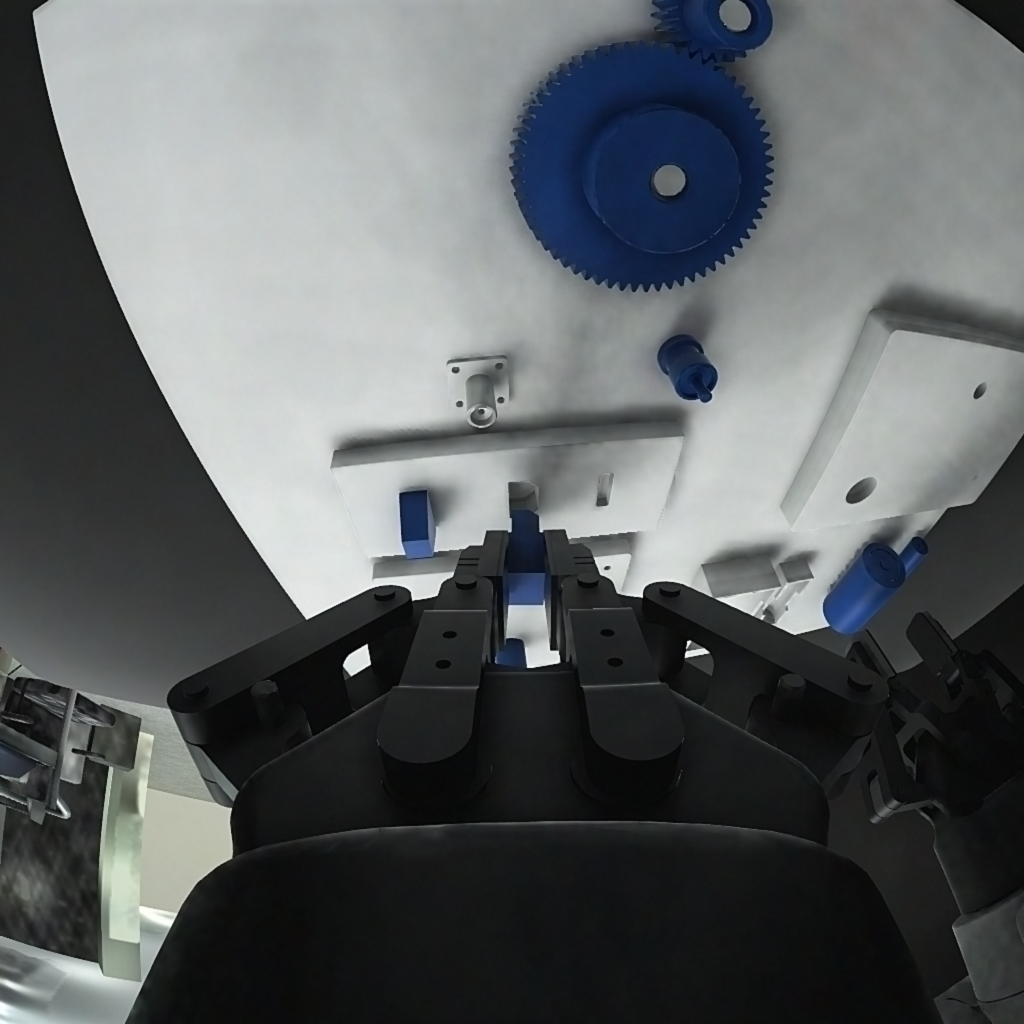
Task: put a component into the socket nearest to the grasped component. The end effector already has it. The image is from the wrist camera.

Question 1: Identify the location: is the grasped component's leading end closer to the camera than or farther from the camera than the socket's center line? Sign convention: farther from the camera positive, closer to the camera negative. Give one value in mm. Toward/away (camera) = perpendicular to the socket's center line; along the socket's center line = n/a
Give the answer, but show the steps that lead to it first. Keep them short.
Leading end at [525, 525], socket at [523, 500]
Gap along the axis ≈ 7.3 mm
Pushed straight in, it lands at [522, 509]
Its miss has a component of 9.4 px farther from the camera
Scale that way ≈ 1.84 px/mm
Offset = 9.4 / 1.84 = 5.1 mm
So: 5.1

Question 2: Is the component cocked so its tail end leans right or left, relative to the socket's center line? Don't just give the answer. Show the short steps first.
Leading end at [525, 525]
20 mm back along its center line: [525, 575]
If it were straight, that would be at [532, 574]
The difference has a component of 6.6 px left
At about 3.11 px/mm, that's 6.6 / 3.11 = 2.1 mm
Its tail end leans asin(2.1 / 20) = 6° that way, so its leading end points right
So: Left

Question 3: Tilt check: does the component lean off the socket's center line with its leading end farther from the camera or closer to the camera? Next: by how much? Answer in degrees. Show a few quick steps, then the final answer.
Leading end at [525, 525]
20 mm back along its center line: [525, 575]
If it were straight, that would be at [532, 574]
The difference has a component of 0.6 px farther from the camera
At about 1.65 px/mm, that's 0.6 / 1.65 = 0.4 mm
Its tail end leans asin(0.4 / 20) = 1° that way, so its leading end points closer to the camera
So: 1° closer

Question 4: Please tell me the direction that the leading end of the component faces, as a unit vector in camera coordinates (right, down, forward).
[0.00, -0.79, 0.62]

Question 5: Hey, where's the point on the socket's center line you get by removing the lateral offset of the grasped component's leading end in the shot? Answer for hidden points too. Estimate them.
[526, 516]
